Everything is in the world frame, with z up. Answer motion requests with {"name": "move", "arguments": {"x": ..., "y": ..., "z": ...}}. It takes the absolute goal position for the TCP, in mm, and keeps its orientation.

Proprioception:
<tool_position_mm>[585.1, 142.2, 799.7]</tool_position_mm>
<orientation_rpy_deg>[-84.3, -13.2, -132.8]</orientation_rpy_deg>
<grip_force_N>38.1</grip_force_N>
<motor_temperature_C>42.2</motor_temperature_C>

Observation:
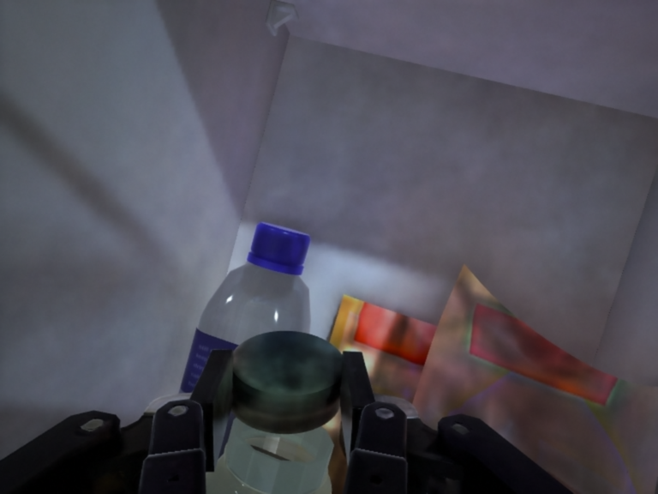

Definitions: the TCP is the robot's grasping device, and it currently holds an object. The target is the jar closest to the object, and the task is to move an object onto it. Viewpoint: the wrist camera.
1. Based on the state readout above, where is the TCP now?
[585.1, 142.2, 799.7]
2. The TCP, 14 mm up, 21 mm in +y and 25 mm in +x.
{"name": "move", "arguments": {"x": 610.1, "y": 163.2, "z": 813.7}}
